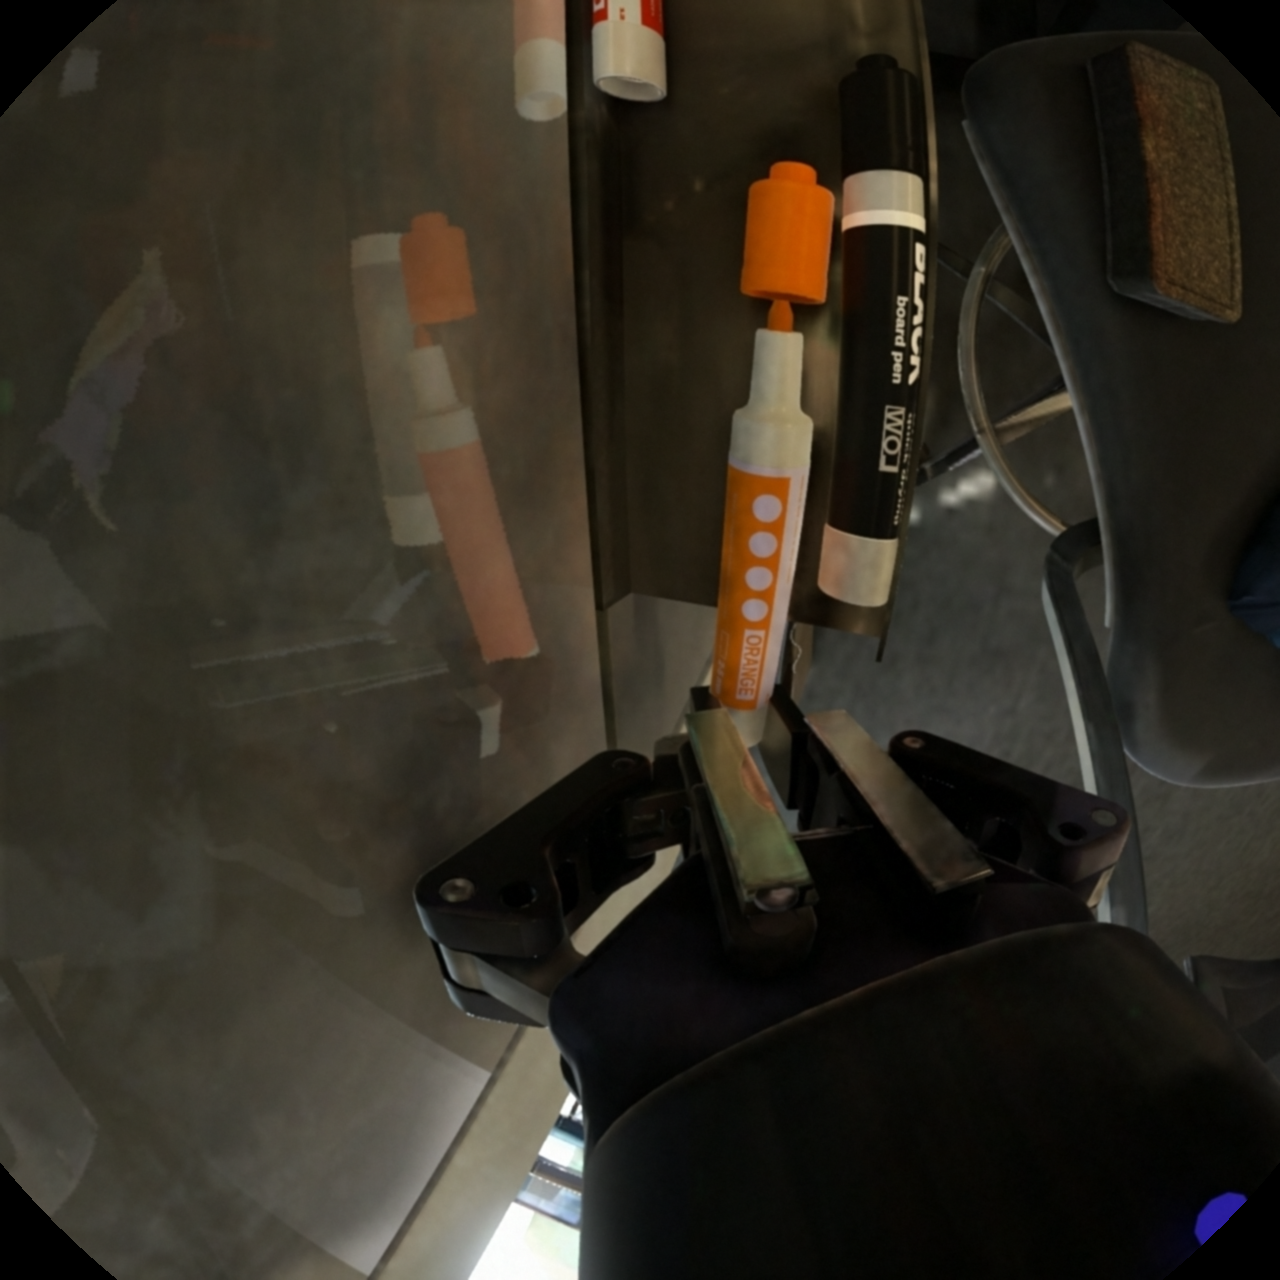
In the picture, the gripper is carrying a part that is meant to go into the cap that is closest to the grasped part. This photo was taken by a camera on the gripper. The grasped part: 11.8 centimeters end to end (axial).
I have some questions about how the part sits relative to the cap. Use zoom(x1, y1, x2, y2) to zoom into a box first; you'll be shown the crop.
zoom(670, 260, 880, 470)
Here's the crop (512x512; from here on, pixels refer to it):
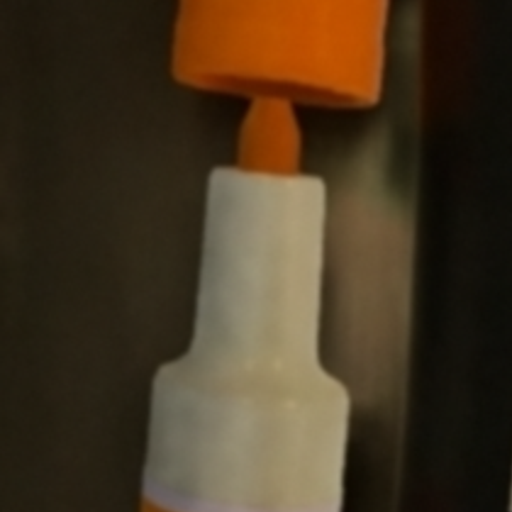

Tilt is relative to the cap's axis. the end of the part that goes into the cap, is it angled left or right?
left

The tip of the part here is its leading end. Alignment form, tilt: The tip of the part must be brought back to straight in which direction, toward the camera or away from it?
The tip must be brought back 6° away from the camera.

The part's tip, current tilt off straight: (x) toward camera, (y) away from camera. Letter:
x

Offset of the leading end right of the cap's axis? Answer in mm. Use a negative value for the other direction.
-0.1

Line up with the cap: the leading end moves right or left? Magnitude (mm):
right, 0.1 mm

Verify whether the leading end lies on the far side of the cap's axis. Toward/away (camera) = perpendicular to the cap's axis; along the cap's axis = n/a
no
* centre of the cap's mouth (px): [274, 89]
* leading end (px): [271, 98]
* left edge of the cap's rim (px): [192, 80]
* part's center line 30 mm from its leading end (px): [248, 444]
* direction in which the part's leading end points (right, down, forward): [0.00, -0.82, -0.57]
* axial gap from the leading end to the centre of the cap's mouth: 1.8 mm
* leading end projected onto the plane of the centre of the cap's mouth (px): [273, 77]
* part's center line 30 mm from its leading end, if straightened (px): [232, 449]
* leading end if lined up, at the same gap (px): [272, 109]
